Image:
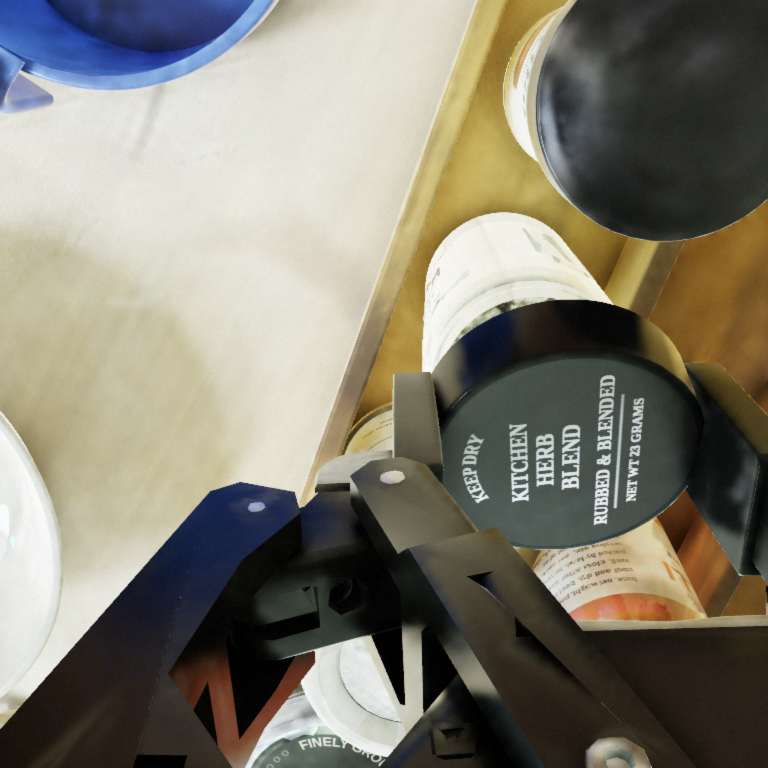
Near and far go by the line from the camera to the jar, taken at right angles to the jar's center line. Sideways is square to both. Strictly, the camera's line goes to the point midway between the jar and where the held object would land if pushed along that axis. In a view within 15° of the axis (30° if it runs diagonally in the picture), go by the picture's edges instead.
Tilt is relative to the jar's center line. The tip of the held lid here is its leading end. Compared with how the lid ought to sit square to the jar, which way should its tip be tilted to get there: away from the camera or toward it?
Away from the camera
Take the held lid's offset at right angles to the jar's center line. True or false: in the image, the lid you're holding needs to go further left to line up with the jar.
True
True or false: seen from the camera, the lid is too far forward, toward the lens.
True
